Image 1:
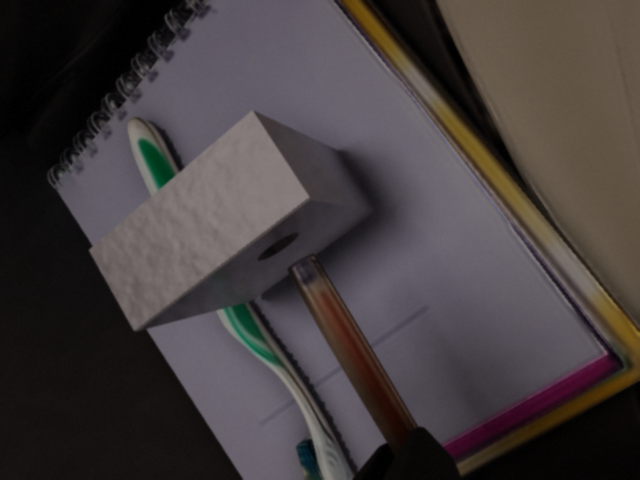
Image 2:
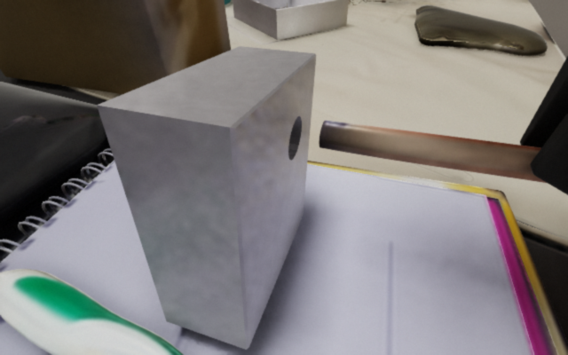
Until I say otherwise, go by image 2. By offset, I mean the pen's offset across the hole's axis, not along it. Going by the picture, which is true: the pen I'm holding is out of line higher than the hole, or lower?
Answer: higher
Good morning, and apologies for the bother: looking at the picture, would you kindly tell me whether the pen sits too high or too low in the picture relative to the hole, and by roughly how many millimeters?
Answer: Too high, by 2.7 mm
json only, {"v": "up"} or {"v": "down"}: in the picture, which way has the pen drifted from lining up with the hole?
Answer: {"v": "up"}
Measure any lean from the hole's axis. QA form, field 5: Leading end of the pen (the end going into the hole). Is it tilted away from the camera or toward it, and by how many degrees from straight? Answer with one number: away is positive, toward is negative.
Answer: 2°
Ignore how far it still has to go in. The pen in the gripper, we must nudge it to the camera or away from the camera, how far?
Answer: To the camera, 2.9 mm.
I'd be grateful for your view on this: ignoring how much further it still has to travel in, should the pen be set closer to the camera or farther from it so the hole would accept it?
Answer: closer
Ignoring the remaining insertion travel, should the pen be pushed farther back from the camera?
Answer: No.
